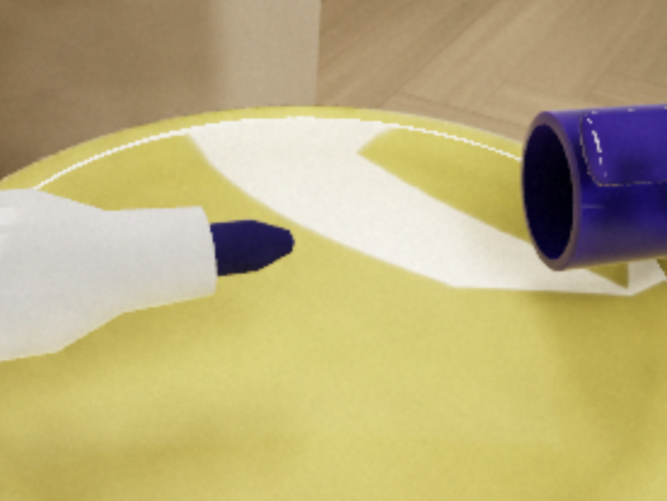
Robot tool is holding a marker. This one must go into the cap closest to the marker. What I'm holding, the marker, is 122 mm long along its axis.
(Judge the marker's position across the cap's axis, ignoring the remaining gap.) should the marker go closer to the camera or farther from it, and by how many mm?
farther from the camera, 6 mm
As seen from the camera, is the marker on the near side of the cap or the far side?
near
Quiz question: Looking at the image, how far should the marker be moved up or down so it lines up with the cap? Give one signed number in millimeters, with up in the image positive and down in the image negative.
+2 mm
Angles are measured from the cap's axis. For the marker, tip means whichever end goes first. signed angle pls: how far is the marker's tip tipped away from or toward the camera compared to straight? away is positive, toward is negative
+10°
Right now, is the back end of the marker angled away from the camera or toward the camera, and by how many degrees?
Toward the camera, 10 degrees
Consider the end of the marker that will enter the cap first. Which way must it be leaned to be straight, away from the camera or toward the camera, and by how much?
Toward the camera, 10°
